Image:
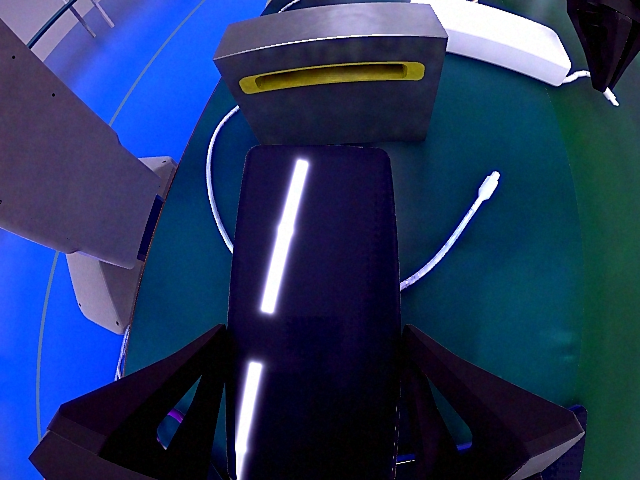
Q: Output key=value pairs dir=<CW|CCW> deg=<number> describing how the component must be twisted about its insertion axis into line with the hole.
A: dir=CCW deg=10
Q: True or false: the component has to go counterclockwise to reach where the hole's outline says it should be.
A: True.
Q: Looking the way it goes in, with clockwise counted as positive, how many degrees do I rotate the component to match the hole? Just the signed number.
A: -10
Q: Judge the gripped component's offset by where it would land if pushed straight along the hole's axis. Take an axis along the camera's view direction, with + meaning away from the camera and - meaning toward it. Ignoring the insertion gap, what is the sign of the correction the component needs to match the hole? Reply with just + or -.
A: -
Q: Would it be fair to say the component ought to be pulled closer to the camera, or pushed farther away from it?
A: pulled
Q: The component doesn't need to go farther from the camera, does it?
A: No, it doesn't.
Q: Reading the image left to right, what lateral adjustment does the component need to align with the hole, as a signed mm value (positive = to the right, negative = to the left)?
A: +5.1 mm
